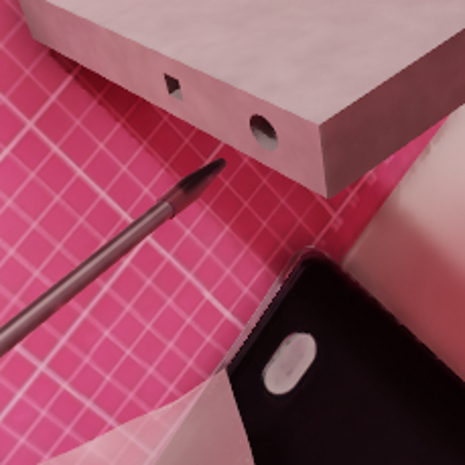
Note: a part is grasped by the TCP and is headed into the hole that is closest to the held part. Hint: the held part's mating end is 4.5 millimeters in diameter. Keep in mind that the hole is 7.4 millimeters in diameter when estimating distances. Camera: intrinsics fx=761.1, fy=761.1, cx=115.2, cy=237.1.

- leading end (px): [221, 162]
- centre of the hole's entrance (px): [263, 132]
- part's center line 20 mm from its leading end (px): [152, 219]
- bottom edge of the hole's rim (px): [275, 150]
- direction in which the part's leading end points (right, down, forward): [0.63, -0.51, 0.58]
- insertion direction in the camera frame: [0.80, -0.53, 0.27]
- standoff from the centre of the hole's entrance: 9.8 mm
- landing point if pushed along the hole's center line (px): [264, 134]
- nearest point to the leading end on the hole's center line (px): [221, 160]

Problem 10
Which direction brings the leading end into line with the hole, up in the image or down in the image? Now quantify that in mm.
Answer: 0.3 mm up

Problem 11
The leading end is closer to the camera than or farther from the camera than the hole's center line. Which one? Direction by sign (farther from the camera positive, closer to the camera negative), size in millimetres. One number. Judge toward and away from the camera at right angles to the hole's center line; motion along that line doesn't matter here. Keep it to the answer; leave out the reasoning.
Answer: 0.2

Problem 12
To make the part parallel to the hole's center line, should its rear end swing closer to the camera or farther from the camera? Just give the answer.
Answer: farther

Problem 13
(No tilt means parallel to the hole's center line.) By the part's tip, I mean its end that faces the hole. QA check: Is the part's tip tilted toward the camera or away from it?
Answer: The tip is tilted 20° away from the camera.
